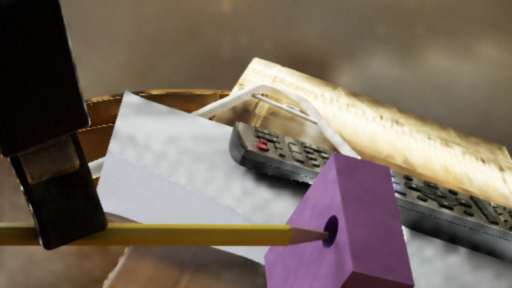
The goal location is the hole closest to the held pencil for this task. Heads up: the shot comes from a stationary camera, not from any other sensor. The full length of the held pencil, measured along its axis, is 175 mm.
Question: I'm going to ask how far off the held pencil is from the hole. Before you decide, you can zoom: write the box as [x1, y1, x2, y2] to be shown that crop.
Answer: [250, 148, 390, 288]
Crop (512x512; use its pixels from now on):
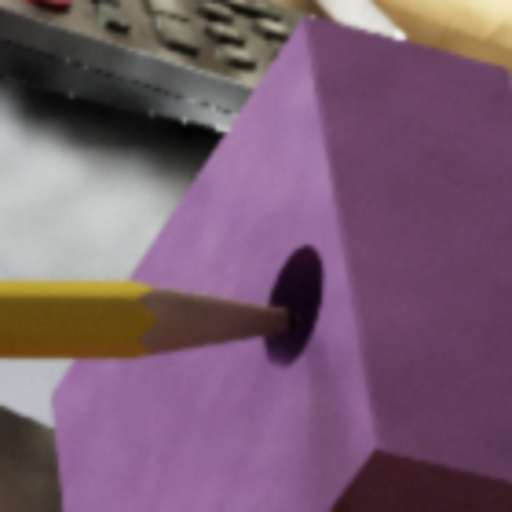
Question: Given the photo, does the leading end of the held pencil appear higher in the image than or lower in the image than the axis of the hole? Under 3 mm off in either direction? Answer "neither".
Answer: neither
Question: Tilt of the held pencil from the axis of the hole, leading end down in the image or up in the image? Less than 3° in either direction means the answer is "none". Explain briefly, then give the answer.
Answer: Leading end at (299, 321)
20 mm back along its center line: (101, 320)
If it were straight, that would be at (109, 274)
The difference has a component of 47.3 px down in the image
At about 10.69 px/mm, that's 47.3 / 10.69 = 4.4 mm
Its back end leans asin(4.4 / 20) = 13° that way, so its leading end points up in the image
Answer: up
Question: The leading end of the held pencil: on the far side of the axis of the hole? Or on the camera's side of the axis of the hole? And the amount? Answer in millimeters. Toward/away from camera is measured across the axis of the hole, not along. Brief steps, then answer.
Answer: Leading end at (299, 321), hole at (293, 307)
Gap along the axis ≈ 1.4 mm
Pushed straight in, it lands at (312, 324)
Its miss has a component of 22.3 px towards the camera
Scale that way ≈ 4.28 px/mm
Offset = 22.3 / 4.28 = 5.2 mm
Answer: 5.2 mm to the camera's side
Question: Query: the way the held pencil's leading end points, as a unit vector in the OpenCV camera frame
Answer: [0.95, 0.02, 0.32]
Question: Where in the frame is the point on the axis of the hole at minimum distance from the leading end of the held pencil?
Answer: (280, 304)
